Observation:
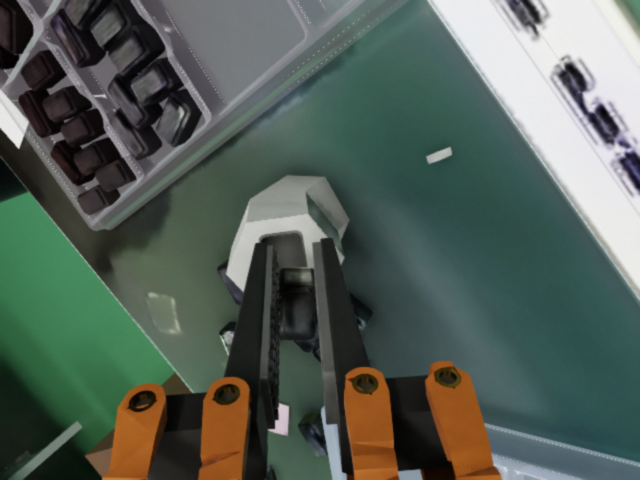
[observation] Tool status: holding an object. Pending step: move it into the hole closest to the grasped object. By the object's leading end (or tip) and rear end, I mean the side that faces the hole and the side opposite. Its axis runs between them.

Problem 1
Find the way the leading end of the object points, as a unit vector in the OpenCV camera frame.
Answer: [-0.06, -0.52, 0.85]
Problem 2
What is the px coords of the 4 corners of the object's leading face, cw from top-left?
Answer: (278, 266), (316, 266), (313, 320), (278, 321)
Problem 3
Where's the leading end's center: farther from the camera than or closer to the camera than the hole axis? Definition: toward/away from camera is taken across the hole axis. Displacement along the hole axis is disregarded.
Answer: Farther
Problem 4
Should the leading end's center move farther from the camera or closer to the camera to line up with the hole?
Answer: Closer
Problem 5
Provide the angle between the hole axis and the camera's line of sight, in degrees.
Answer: 28
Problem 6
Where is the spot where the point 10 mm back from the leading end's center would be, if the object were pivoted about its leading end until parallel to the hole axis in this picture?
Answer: (297, 308)
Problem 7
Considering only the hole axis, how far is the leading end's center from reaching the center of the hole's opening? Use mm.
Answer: 16.8 mm
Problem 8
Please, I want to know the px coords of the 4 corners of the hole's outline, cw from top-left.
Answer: (259, 237), (300, 232), (309, 293), (271, 298)
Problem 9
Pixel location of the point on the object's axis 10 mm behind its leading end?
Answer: (297, 311)
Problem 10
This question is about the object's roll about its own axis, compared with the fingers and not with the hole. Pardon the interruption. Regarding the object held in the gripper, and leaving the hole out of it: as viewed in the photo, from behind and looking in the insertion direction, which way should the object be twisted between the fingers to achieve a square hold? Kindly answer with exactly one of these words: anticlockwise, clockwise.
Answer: anticlockwise
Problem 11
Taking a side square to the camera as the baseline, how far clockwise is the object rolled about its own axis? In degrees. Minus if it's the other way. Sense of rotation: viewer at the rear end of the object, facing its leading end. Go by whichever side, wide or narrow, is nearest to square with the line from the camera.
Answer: +2
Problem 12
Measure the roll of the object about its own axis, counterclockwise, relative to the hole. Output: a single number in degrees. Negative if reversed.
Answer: -9
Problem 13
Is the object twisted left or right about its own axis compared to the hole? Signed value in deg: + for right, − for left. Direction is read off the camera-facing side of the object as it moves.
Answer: +9
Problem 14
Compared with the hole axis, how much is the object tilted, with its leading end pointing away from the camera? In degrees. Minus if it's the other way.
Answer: -7
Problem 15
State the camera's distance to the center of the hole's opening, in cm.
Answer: 20.6 cm
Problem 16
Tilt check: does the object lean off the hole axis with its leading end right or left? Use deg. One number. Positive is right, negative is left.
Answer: +1
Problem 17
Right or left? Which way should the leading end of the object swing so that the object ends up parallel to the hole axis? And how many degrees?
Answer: 1 degree left
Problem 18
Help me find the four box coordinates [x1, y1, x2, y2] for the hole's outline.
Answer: [259, 232, 309, 298]
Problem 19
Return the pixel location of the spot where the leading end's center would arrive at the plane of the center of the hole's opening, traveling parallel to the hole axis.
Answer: (295, 274)
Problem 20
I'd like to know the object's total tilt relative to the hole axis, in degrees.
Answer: 7
